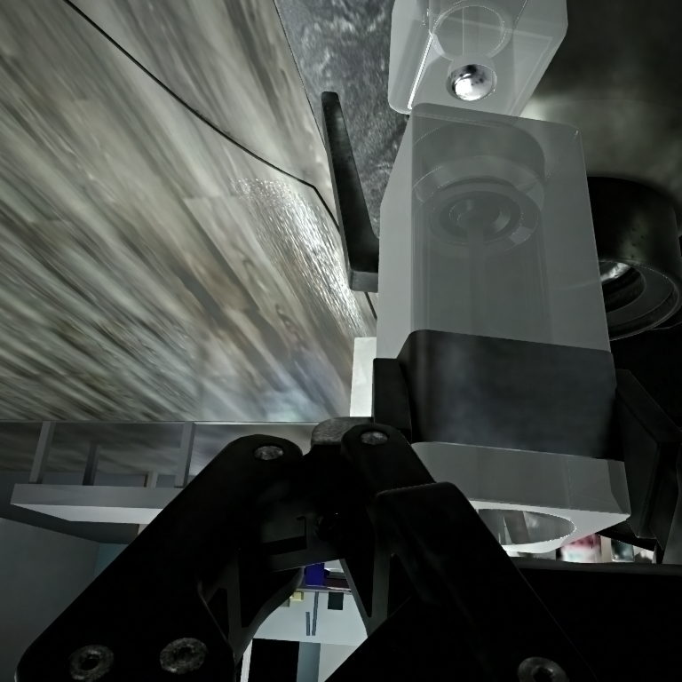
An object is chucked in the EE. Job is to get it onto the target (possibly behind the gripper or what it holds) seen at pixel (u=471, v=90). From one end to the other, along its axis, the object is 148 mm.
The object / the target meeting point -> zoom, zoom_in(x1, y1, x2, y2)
zoom_in(280, 0, 610, 330)
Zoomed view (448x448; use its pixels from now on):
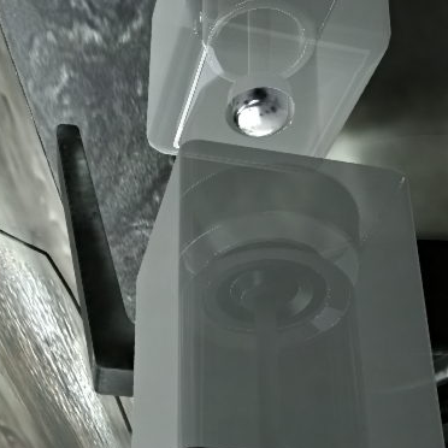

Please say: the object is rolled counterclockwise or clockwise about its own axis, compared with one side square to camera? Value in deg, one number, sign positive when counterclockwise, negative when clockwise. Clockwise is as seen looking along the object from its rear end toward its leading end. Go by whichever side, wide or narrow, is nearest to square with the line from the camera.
-20

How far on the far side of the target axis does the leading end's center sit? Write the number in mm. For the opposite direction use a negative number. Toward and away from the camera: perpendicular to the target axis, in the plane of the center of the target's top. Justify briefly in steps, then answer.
Leading end at (261, 230), target at (259, 122)
Gap along the axis ≈ 34.2 mm
Pushed straight on, it lands at (260, 108)
Its miss has a component of 13.7 px towards the camera
Scale that way ≈ 3.09 px/mm
Offset = 13.7 / 3.09 = 4.4 mm
Answer: -4.4

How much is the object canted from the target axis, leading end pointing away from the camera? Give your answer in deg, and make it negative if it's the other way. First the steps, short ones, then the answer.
Leading end at (261, 230)
30 mm back along its center line: (266, 345)
If it were straight, that would be at (262, 351)
The difference has a component of 4.9 px towards the camera
At about 2.45 px/mm, that's 4.9 / 2.45 = 2.0 mm
Its rear end leans asin(2.0 / 30) = 4° that way, so its leading end points away from the camera
Answer: 4

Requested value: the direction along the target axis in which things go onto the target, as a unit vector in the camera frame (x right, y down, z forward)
[0.07, -0.92, 0.39]

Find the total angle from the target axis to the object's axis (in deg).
4
